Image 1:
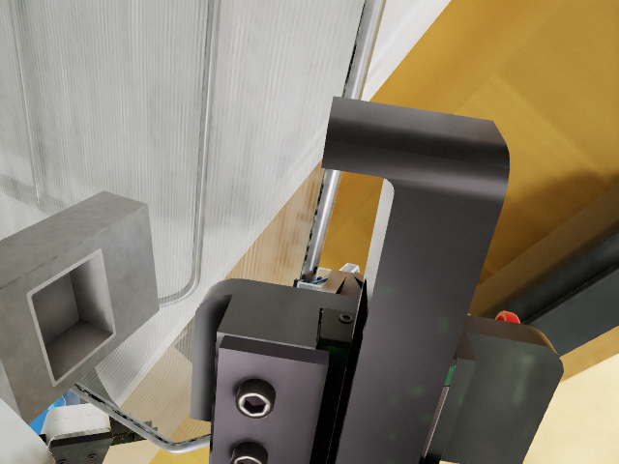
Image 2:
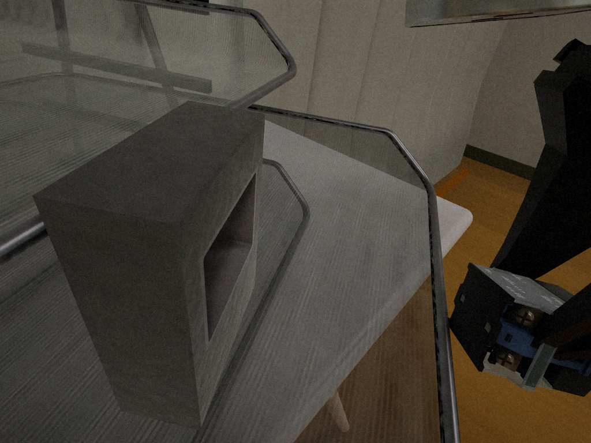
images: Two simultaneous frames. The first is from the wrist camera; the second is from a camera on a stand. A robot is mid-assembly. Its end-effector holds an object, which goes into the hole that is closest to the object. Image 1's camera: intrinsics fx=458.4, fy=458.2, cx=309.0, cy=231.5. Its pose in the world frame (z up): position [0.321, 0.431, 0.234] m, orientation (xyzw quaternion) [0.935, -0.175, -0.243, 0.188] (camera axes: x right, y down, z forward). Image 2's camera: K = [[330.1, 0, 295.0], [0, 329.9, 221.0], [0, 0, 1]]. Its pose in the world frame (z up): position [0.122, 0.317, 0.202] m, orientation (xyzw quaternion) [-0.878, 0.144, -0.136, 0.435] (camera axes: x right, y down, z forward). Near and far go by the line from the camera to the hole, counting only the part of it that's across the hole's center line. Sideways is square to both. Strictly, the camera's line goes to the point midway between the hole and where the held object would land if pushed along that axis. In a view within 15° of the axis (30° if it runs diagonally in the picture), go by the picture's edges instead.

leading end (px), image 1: (297, 312)
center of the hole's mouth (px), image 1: (77, 317)
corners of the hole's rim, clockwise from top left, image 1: (30, 295), (99, 253), (113, 333), (55, 382)
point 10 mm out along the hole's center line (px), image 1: (96, 324)
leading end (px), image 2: (473, 311)
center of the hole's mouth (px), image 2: (234, 250)
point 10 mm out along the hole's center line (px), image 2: (266, 256)
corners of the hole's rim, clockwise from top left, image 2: (256, 171), (252, 245), (208, 343), (203, 258)
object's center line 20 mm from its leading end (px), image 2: (526, 325)
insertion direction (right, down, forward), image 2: [-0.98, -0.19, 0.07]
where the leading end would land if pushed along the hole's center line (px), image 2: (249, 265)
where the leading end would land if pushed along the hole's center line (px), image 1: (114, 250)

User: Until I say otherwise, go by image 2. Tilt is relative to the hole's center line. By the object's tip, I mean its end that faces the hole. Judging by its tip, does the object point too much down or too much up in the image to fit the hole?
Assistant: up

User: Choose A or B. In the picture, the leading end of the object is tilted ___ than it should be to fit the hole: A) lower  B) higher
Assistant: B

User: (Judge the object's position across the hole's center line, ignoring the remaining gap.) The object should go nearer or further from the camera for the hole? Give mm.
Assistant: Nearer, 30.0 mm.

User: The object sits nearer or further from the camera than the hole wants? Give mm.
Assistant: Further, 30.0 mm.

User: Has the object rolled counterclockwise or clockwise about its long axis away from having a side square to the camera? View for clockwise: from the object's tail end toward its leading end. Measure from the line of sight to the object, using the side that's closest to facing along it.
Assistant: counterclockwise

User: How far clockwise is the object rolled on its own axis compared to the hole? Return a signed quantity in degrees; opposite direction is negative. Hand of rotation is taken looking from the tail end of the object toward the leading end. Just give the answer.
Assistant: 21

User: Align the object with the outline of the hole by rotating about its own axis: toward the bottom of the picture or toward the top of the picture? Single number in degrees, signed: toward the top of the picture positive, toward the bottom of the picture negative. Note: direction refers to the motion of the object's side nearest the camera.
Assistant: -21

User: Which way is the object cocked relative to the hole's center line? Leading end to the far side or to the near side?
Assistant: near side

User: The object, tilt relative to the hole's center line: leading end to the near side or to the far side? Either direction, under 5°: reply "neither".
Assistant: neither

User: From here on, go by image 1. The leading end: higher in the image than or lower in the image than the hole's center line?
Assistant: higher

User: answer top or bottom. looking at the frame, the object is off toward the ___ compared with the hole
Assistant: top

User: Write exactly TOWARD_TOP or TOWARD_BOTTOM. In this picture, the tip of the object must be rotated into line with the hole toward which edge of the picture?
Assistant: TOWARD_TOP

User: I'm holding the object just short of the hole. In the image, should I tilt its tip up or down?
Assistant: Up
